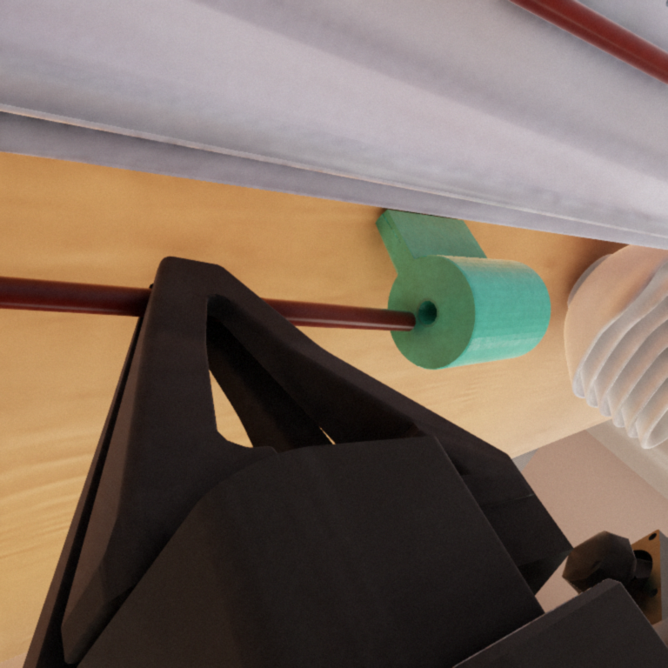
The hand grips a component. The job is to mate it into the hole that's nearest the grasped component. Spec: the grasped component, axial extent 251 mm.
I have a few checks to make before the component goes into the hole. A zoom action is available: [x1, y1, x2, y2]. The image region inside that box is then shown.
[320, 250, 450, 380]
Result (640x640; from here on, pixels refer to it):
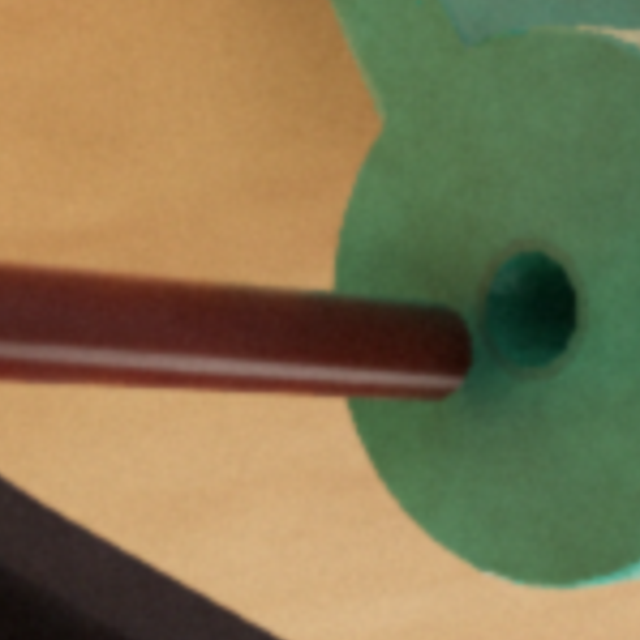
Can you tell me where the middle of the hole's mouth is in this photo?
[530, 309]
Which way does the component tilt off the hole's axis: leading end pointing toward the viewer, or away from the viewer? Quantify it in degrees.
4° away
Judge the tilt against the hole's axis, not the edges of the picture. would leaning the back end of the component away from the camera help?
yes
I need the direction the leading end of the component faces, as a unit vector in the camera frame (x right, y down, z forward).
[0.73, 0.03, 0.69]
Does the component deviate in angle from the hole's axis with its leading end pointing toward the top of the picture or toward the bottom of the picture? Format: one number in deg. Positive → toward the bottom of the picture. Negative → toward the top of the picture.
+5
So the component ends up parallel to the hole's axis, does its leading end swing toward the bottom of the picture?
no
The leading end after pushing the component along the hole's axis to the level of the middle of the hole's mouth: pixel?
[451, 350]
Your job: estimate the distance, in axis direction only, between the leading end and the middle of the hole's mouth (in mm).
1.8
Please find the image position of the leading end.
[432, 351]
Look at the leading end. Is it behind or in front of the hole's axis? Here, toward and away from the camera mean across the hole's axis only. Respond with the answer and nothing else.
behind
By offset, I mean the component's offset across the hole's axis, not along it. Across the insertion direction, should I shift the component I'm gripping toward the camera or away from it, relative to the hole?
I should shift it toward the camera.
